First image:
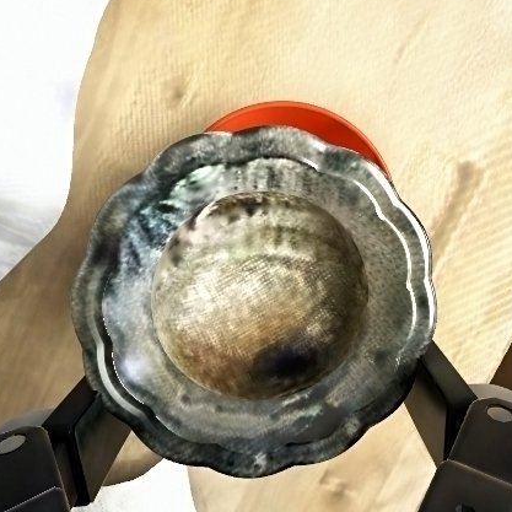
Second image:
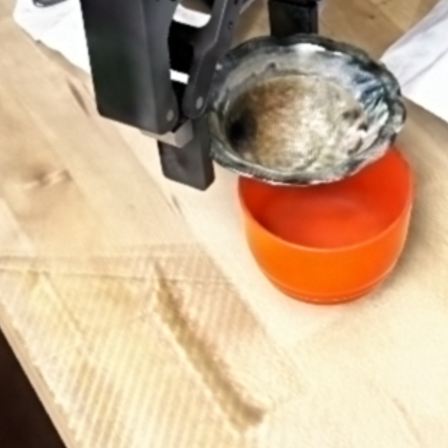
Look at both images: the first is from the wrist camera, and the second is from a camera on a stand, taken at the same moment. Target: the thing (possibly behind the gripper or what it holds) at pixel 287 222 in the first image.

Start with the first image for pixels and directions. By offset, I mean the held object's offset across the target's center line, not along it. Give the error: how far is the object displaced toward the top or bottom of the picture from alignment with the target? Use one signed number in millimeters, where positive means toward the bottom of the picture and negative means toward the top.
+19.5 mm
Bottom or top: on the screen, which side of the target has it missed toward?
bottom
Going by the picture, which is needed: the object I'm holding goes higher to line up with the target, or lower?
higher
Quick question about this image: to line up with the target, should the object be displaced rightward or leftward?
It should be displaced rightward.
